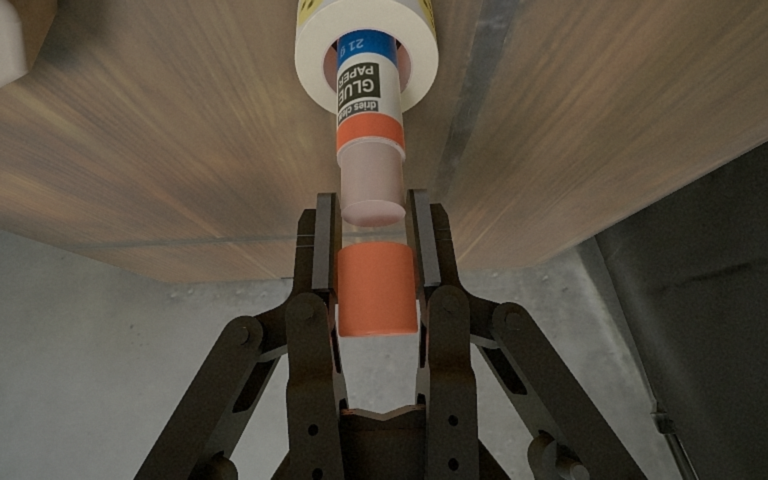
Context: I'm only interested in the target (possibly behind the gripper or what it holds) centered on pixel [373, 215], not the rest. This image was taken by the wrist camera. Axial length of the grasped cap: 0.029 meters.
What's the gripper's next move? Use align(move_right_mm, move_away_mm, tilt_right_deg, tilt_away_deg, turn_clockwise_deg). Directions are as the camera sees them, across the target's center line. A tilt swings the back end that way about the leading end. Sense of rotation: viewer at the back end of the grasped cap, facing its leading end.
align(0.0, -3.1, 0, -1, 0)
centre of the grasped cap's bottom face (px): [375, 253]
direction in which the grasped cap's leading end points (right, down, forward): [-0.05, -0.94, 0.32]
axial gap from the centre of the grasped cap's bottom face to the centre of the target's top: 14 mm
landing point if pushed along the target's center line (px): [373, 218]
